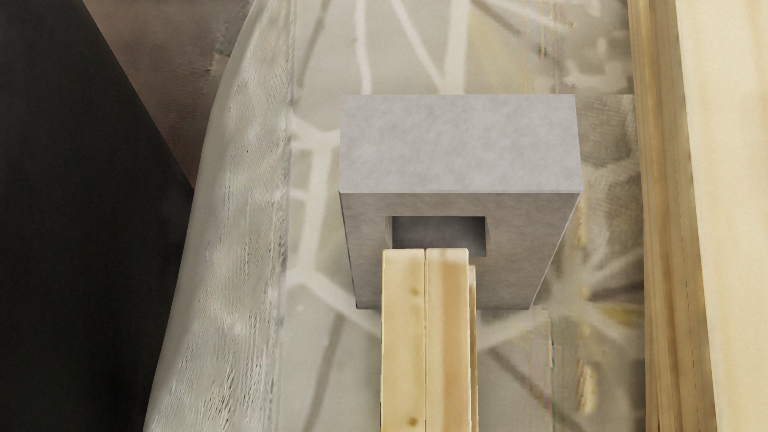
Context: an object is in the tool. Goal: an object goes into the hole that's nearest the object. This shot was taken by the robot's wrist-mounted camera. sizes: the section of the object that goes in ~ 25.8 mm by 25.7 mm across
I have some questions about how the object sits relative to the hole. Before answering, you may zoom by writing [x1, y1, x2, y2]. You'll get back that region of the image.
[280, 152, 560, 432]
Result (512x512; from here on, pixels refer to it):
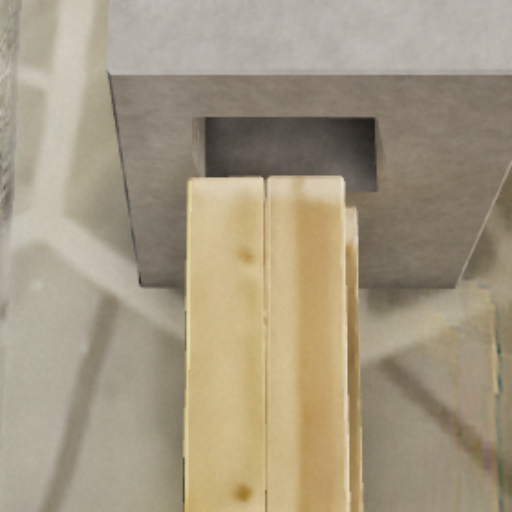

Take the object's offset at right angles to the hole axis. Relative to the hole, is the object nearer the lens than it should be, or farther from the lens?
Farther

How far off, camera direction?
13 mm too far from the camera.

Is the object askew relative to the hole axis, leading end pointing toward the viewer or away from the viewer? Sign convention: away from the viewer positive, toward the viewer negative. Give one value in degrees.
-1

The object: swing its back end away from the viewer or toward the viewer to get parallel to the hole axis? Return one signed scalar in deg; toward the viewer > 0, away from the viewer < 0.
1

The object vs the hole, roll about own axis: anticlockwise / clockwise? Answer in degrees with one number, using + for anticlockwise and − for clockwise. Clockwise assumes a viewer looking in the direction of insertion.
3
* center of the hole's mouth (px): (289, 156)
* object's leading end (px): (274, 203)
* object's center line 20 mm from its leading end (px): (275, 327)
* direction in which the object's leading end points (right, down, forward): [0.01, -0.92, 0.39]
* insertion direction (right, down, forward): [0.01, -0.92, 0.40]
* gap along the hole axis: 3 mm
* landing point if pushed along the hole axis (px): (274, 187)
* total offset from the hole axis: 13 mm
